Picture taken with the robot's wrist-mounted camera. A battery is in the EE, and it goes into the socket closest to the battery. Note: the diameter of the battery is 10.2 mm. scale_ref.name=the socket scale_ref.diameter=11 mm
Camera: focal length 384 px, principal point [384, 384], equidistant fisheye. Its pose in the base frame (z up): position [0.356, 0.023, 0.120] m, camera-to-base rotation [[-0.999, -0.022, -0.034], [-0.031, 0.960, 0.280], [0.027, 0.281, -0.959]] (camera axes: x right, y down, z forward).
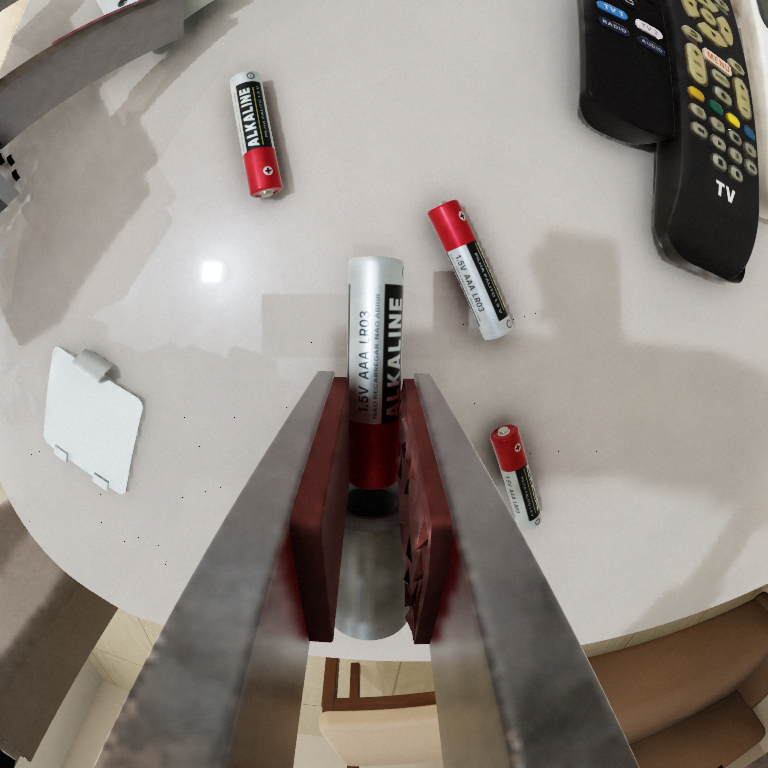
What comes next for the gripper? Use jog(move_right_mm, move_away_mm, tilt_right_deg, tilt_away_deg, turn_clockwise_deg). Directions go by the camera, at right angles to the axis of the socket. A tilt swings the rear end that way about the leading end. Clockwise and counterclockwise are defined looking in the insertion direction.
jog(-0.3, -2.2, 0, -5, 0)
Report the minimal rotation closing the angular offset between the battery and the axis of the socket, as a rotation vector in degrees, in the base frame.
[-5, 0, 0]
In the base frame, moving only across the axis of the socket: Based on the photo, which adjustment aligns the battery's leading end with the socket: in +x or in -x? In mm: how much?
0 mm
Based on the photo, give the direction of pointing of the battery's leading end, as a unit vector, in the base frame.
[0.00, 1.00, 0.08]
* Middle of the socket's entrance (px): [370, 501]
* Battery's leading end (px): [372, 484]
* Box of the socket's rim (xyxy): [343, 487, 397, 517]
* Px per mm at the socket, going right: 4.9
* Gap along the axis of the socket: 3 mm
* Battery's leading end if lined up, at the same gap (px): [370, 489]
